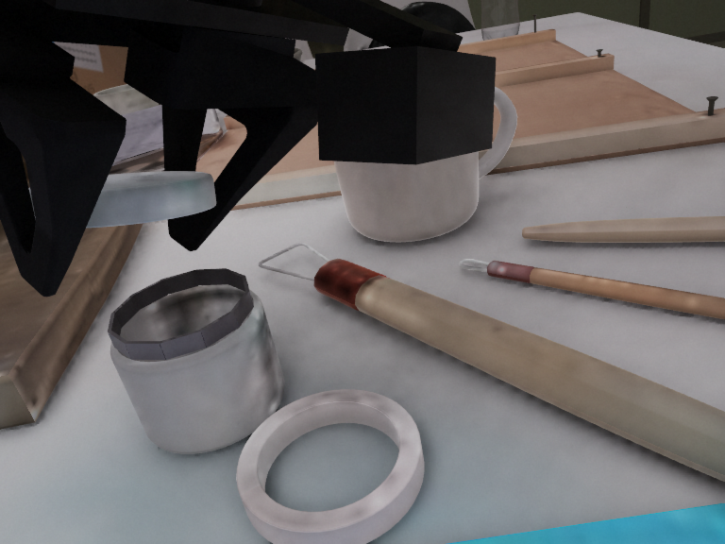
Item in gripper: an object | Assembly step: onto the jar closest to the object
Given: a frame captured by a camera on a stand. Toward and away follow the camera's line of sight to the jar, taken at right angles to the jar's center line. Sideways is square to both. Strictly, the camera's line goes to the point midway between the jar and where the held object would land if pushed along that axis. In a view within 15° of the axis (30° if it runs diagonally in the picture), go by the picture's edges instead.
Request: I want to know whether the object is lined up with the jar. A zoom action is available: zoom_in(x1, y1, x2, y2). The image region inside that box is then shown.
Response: zoom_in(0, 50, 370, 420)
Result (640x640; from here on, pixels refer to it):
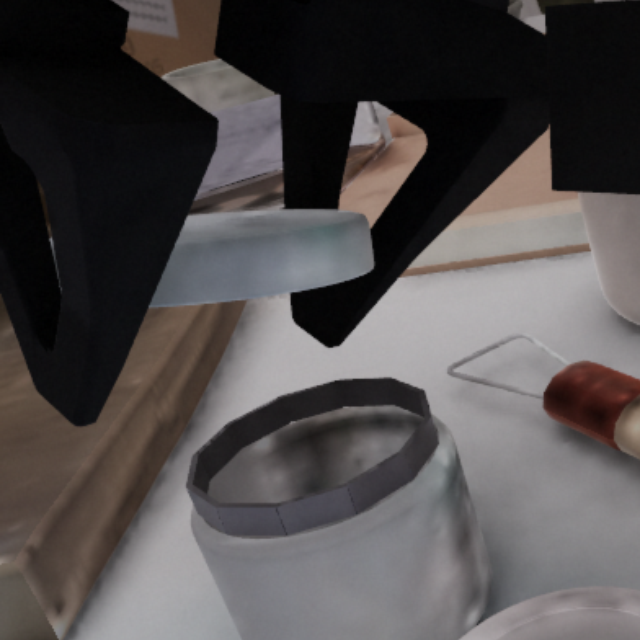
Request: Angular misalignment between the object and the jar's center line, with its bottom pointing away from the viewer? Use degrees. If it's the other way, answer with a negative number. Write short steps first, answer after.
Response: If it were straight, the object would be seen about 74° from end-on
It's seen about 82° from end-on
Its tail end leans 82 - 74 = 8° away from the viewer, so its bottom points toward the viewer
Final answer: -8
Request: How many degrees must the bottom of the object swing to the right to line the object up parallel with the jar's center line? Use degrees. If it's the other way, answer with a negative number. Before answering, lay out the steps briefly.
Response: Bottom at (221, 278)
10 mm back along its center line: (213, 228)
If it were straight, that would be at (203, 231)
The difference has a component of 10.5 px to the right
At about 5.32 px/mm, that's 10.5 / 5.32 = 2.0 mm
Its tail end leans asin(2.0 / 10) = 12° that way, so its bottom points to the left
Final answer: 12
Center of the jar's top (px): (311, 436)
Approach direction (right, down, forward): [0.17, 0.87, 0.46]
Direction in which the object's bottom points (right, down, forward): [0.05, 0.96, 0.27]
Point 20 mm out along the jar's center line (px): (281, 356)
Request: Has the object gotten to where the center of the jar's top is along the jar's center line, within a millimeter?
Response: No
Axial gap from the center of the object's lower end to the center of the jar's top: 39.3 mm
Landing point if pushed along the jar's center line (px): (284, 441)
